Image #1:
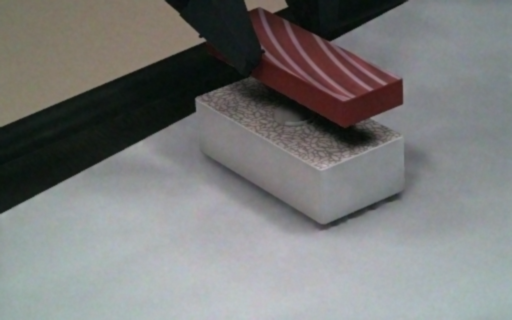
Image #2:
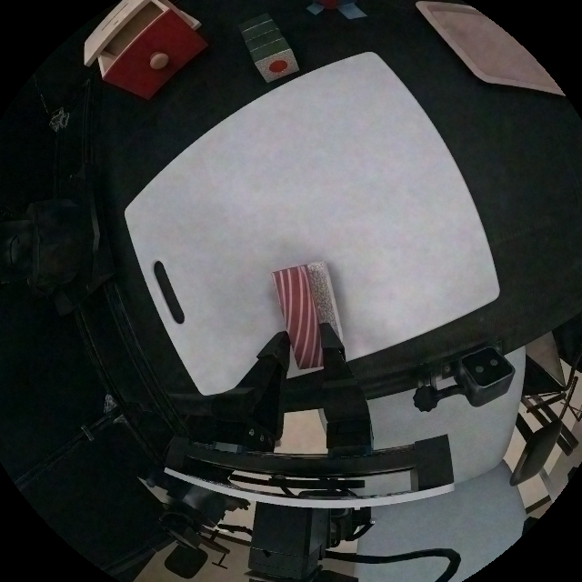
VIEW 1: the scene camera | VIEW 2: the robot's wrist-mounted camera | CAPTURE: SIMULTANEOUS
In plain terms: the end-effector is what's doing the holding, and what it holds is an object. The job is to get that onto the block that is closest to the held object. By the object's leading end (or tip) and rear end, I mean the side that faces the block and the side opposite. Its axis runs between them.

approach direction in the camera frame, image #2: [0.26, -0.20, 0.94]
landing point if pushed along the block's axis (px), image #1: (303,108)
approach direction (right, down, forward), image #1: [0.05, 0.88, 0.47]
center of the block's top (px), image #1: (295,112)
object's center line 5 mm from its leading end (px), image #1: (300,64)
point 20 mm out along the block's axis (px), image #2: (306,319)
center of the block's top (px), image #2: (311,311)

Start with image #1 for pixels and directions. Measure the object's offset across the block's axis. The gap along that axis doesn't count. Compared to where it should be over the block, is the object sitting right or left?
right

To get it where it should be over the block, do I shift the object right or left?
left
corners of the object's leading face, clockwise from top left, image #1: (205,52), (261,31), (404,104), (346,129)

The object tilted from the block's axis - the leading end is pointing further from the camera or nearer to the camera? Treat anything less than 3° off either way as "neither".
neither
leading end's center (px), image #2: (304,317)
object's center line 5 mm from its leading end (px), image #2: (302,319)
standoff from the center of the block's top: 11.5 mm
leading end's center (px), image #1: (301,77)

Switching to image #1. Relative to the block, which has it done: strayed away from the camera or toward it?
away

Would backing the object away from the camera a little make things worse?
Yes
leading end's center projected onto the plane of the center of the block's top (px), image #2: (307,312)
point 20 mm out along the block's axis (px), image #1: (292,58)
